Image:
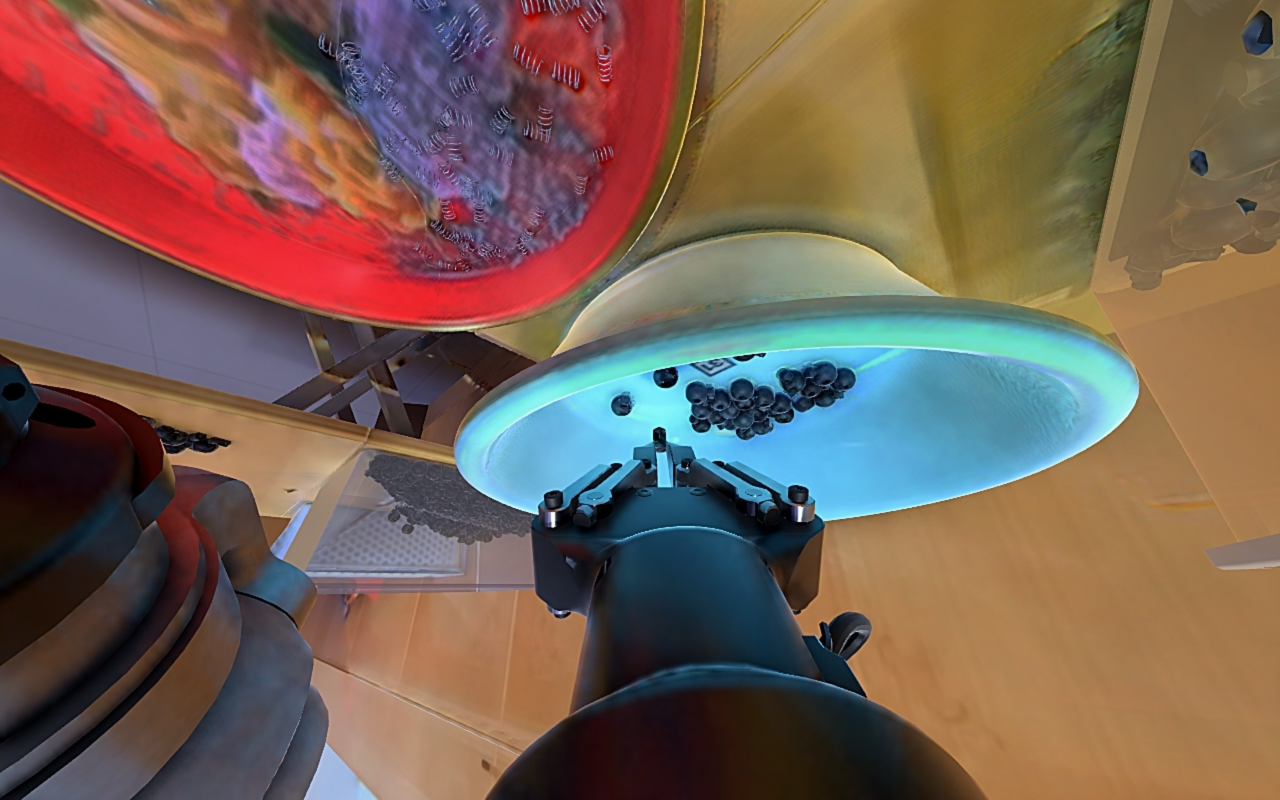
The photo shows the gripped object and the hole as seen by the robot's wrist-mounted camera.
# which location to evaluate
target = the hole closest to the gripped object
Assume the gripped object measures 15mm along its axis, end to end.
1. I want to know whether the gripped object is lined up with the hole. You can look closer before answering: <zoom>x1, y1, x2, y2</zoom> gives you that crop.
<zoom>580, 330, 710, 460</zoom>
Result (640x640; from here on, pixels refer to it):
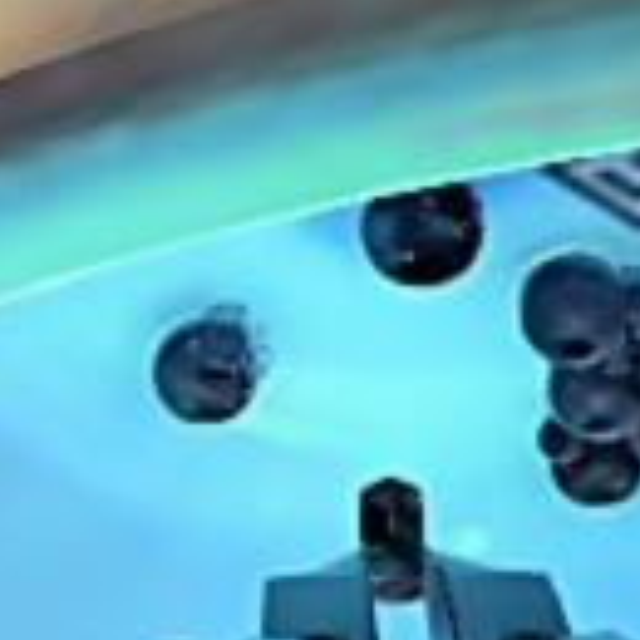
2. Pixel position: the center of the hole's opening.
(424, 269)
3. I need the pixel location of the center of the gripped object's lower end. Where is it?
(389, 479)
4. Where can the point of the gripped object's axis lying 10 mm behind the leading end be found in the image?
(392, 550)
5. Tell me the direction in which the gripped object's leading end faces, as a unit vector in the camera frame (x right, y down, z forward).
[-0.02, -0.85, 0.52]
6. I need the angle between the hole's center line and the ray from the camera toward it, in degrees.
60
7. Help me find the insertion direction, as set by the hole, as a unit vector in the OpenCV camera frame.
[-0.02, -0.89, 0.46]
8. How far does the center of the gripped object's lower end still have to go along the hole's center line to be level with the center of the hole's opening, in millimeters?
36.3 mm
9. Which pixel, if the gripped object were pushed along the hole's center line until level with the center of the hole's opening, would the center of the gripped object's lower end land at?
(379, 238)
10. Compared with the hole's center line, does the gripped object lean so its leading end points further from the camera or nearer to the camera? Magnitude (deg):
4 degrees further
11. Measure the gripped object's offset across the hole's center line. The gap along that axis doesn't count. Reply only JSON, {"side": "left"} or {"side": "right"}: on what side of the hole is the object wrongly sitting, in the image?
{"side": "left"}
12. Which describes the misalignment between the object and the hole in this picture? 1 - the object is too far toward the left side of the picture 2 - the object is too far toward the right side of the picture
1
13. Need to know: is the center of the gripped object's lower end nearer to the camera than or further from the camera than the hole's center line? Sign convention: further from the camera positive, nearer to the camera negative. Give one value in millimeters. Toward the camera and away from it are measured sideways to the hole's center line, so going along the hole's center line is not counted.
-9.1
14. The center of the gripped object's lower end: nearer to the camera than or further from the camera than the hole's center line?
Nearer
